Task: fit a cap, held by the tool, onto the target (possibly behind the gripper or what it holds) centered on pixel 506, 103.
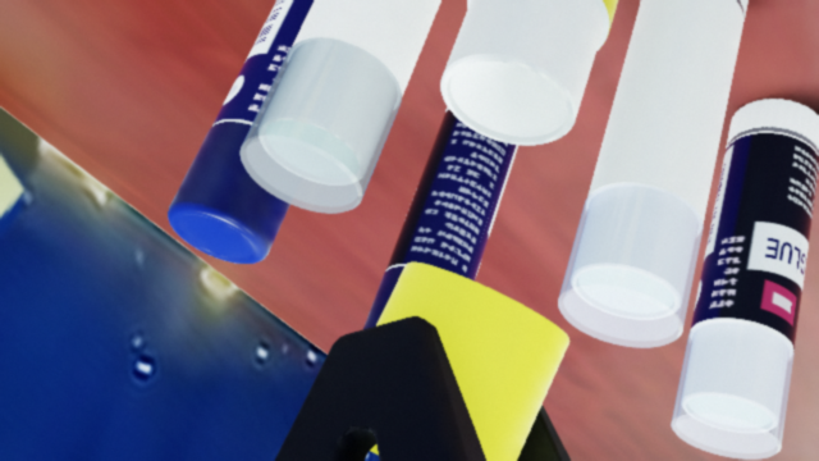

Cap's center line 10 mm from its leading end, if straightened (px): (467, 366)
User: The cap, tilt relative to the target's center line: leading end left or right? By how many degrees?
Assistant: Right, 7°
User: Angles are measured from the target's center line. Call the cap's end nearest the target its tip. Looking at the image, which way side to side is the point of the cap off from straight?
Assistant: Right
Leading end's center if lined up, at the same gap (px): (441, 295)
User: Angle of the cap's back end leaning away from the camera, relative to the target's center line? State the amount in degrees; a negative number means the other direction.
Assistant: 16
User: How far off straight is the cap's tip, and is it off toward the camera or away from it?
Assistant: 16°, toward the camera
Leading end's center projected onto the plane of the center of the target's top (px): (548, 106)
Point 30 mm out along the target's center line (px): (452, 263)
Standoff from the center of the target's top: 35.4 mm
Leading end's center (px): (487, 302)
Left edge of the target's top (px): (439, 82)
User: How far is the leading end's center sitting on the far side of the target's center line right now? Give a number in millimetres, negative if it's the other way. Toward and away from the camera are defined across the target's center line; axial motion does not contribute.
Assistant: -2.5
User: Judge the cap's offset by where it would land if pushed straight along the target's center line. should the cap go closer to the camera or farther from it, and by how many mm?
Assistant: farther from the camera, 2.5 mm
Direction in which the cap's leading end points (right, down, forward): [0.43, -0.88, 0.18]
